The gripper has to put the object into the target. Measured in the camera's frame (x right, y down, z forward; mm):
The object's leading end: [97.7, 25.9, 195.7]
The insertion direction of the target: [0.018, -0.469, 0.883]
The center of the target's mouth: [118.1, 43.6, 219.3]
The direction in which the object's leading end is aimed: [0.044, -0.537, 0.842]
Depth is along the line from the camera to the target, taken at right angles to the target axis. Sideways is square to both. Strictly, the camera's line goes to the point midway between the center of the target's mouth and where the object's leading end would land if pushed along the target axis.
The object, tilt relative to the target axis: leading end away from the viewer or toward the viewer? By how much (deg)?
3 deg toward
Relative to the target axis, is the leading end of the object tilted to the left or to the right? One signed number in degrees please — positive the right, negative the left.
4
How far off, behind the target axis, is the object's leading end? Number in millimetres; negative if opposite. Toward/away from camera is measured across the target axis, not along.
-33
